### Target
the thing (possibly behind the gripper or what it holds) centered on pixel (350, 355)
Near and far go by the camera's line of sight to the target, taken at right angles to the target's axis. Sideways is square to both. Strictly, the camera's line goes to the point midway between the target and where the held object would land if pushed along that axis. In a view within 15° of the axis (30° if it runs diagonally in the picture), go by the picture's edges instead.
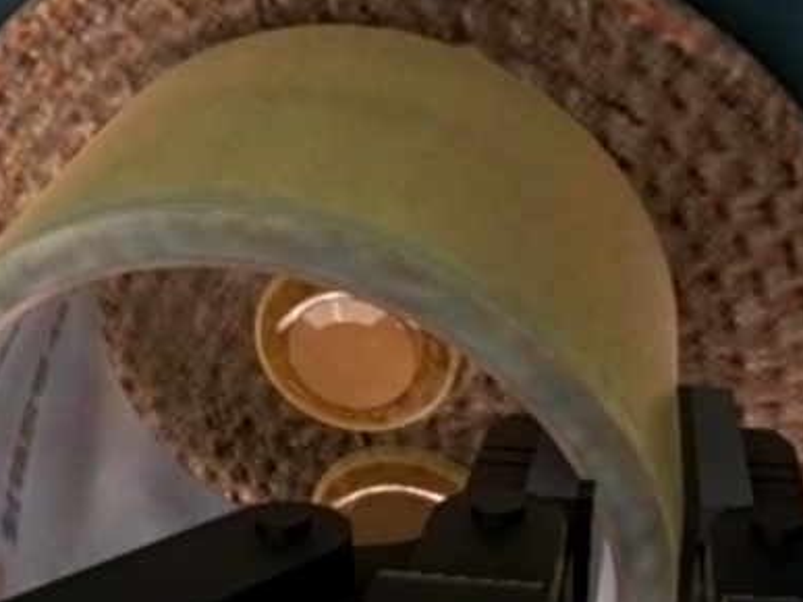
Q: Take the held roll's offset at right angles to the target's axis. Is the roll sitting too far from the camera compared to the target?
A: No
